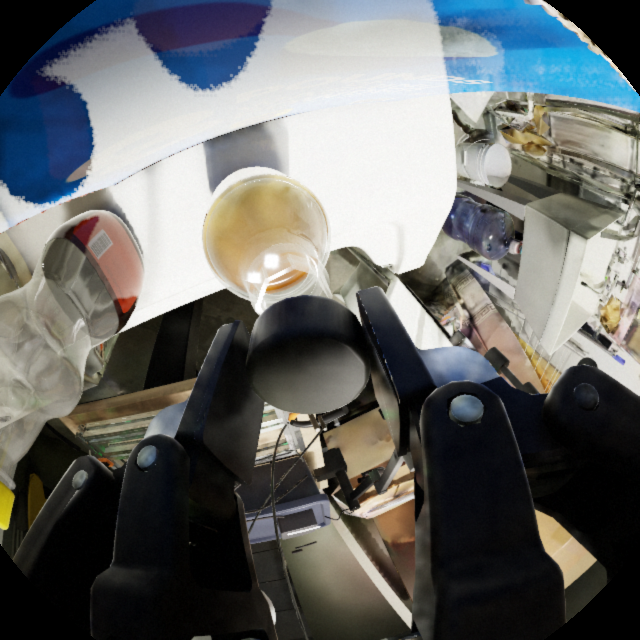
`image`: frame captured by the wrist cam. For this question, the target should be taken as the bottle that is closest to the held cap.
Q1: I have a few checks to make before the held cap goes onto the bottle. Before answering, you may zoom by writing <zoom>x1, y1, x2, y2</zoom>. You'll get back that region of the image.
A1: <zoom>220, 220, 430, 430</zoom>
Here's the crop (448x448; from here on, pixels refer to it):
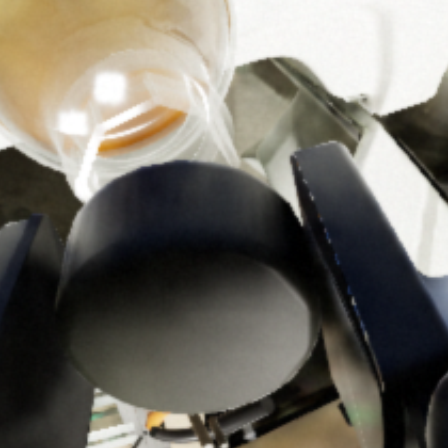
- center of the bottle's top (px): (159, 174)
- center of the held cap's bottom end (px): (187, 263)
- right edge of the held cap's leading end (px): (304, 231)
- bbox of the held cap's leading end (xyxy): [67, 158, 306, 343]
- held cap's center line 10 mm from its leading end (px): (188, 322)
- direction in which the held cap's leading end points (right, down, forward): [-0.04, -0.58, 0.81]
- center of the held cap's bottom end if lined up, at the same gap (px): (191, 244)
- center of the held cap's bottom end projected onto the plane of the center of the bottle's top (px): (155, 191)

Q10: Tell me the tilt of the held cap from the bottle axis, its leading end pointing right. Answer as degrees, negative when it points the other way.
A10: 14

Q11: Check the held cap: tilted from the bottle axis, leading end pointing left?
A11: no

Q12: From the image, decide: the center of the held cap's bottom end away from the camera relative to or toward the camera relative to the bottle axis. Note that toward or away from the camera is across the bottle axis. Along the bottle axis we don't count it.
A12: away

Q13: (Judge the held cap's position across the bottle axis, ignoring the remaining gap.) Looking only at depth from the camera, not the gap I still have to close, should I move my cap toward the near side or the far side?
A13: Toward the near side.
